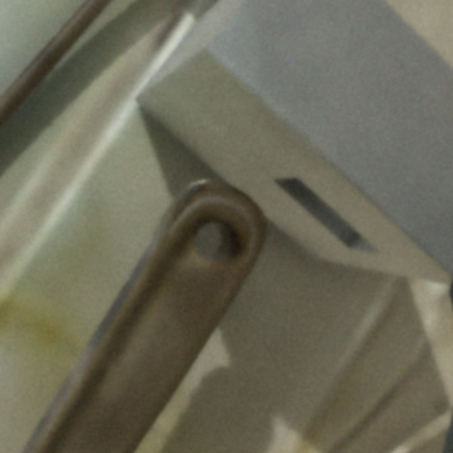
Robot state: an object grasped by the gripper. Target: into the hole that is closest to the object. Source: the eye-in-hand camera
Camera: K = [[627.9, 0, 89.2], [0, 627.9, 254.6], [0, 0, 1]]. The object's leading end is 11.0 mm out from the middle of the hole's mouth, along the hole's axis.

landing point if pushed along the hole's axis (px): (269, 153)
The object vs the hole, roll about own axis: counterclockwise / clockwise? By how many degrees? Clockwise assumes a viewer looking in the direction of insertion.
0°
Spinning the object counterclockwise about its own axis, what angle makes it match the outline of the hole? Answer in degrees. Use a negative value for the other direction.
0
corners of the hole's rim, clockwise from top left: (271, 179), (297, 177), (381, 253), (349, 248)
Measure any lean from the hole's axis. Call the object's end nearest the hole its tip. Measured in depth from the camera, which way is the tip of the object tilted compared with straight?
Toward the camera
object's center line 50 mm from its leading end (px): (115, 380)
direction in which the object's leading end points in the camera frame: [0.54, -0.84, -0.01]
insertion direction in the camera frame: [0.63, -0.78, 0.01]
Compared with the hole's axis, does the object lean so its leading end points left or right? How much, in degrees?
left, 6°
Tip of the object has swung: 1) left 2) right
1
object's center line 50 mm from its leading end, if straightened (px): (97, 367)
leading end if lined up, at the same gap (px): (296, 251)
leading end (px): (238, 191)
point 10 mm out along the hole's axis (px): (298, 248)
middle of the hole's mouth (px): (325, 215)
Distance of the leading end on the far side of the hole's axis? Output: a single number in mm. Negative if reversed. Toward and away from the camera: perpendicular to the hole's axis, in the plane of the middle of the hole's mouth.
-13.5
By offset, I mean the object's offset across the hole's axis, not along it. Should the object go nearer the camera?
No
